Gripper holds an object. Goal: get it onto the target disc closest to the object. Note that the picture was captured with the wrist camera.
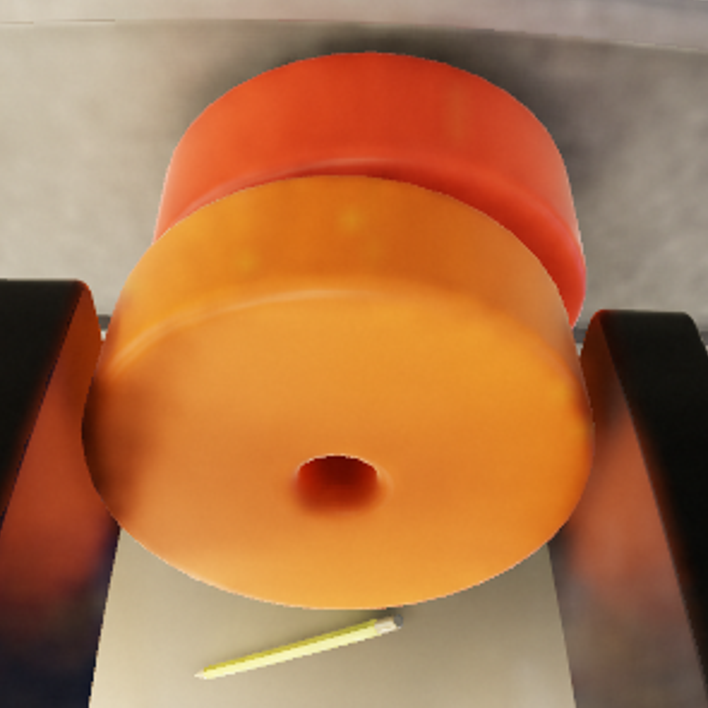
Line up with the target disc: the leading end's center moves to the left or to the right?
Right
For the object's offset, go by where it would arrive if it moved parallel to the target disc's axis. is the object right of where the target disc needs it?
no
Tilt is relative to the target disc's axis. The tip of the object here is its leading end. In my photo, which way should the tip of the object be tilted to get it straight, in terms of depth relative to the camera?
Toward the camera
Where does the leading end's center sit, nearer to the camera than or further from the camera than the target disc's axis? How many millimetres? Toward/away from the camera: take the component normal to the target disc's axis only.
0.3 mm further
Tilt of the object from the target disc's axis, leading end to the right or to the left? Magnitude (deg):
0°
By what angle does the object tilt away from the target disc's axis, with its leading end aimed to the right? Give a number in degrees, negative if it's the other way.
0
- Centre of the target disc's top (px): x=366, y=319
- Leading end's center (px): x=340, y=364
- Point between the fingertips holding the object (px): x=338, y=386
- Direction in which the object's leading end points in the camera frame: [-0.01, -0.64, 0.77]
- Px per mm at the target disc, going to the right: 13.1
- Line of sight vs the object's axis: 45°
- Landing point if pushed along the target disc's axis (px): x=341, y=321
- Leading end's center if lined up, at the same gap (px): x=366, y=363
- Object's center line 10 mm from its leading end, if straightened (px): x=336, y=488
